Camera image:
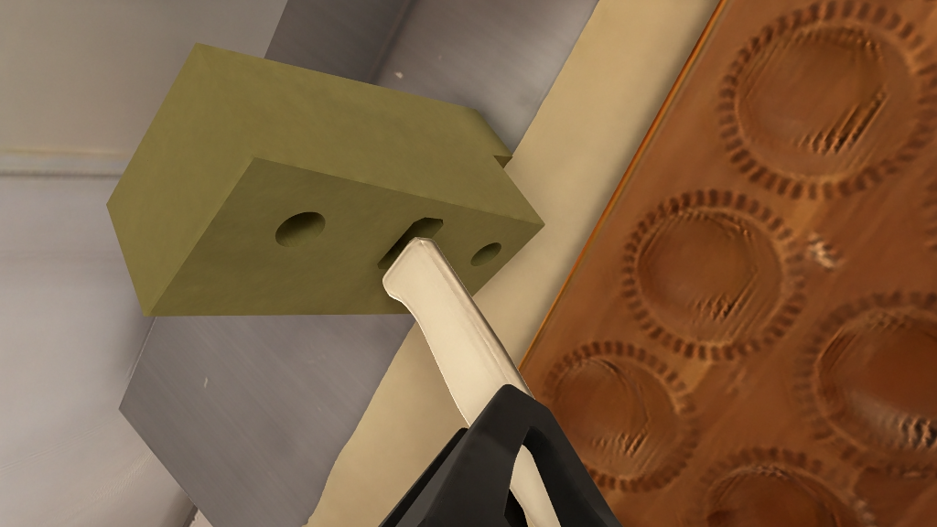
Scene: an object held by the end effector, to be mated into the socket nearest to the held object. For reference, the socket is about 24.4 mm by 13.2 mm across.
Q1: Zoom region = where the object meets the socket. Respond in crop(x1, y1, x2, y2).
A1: crop(260, 140, 570, 450)
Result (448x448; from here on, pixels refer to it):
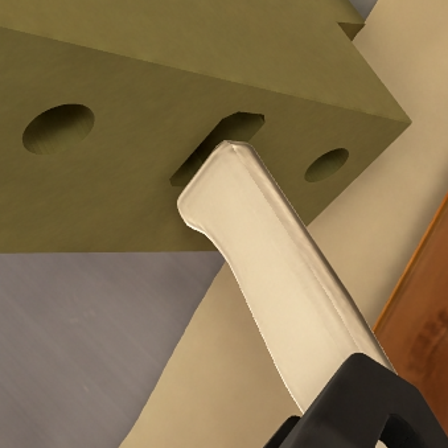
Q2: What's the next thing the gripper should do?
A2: Swing the object's tail end 6° away from the camera, pivoting on its leading end. Twist it 3° clockwise, as seen from its tail end. Shift the object 3.4 mm right and 1.8 mm toward the camera. Then guide it straight in.
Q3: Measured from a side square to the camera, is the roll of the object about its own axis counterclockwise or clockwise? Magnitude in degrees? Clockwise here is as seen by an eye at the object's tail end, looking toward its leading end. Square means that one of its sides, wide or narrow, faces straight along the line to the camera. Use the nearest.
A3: counterclockwise, 35°
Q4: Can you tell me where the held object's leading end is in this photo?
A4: (210, 169)
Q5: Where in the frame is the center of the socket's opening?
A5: (217, 150)
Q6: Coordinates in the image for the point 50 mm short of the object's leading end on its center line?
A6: (322, 361)
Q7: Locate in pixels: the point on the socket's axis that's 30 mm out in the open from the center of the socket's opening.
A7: (286, 262)
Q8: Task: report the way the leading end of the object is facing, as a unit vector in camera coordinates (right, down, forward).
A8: [-0.47, -0.71, 0.52]
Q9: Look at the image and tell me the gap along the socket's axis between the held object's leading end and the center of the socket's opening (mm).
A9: 2.0 mm
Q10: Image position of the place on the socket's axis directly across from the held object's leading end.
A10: (221, 157)
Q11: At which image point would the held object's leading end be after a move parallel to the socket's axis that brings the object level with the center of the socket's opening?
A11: (206, 162)
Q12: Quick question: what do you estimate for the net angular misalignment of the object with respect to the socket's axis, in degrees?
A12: 6°
